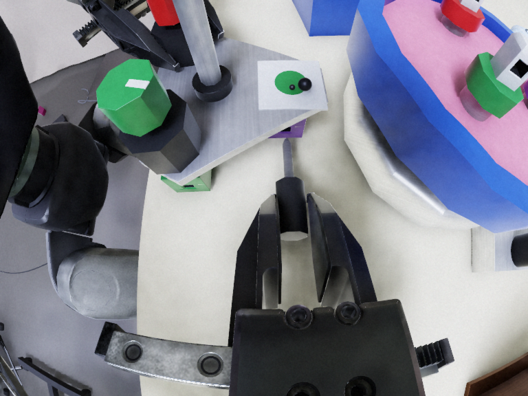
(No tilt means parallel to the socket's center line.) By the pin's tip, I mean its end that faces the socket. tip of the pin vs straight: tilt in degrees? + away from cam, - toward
+12°
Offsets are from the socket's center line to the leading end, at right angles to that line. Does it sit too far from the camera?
No.
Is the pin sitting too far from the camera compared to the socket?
No
